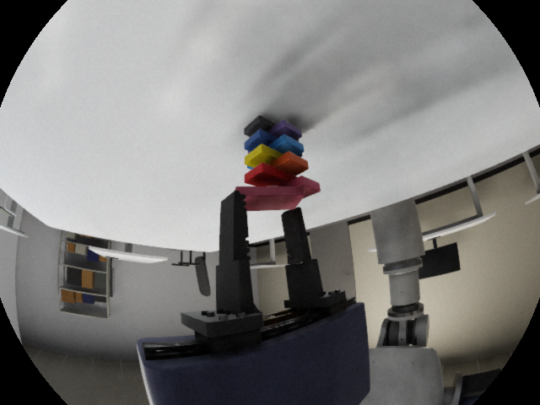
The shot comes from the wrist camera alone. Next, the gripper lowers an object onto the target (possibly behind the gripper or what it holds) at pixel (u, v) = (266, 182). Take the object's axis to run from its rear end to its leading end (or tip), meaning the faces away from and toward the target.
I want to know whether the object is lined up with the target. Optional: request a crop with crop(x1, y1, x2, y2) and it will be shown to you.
crop(200, 130, 320, 250)
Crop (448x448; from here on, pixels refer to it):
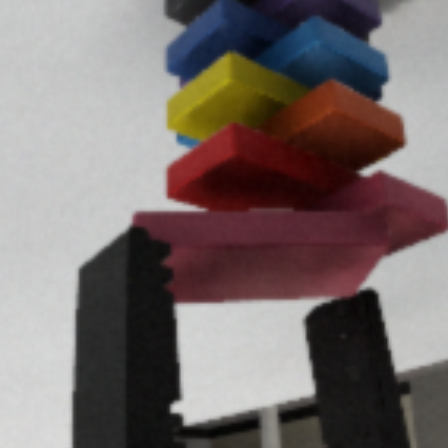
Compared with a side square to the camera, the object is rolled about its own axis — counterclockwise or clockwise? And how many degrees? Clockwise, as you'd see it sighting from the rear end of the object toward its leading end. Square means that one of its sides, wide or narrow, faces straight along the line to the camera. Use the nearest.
Clockwise, 20 deg
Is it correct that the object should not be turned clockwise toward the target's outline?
No
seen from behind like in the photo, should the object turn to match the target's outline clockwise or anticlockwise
clockwise
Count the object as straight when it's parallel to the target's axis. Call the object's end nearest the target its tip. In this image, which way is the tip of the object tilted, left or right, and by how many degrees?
Left, 7 degrees
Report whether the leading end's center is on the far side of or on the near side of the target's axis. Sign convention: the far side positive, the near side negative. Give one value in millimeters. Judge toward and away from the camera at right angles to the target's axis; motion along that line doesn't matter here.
-0.4
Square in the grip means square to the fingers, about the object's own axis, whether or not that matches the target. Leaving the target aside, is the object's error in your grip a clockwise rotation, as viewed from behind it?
No
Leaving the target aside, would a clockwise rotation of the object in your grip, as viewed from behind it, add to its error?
No
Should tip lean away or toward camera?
toward
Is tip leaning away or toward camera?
away
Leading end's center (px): (251, 241)
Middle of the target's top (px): (248, 195)
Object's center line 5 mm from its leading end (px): (256, 266)
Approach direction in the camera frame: [-0.06, -0.94, 0.35]
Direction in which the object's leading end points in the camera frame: [-0.18, -0.86, 0.47]
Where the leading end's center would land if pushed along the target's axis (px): (248, 194)
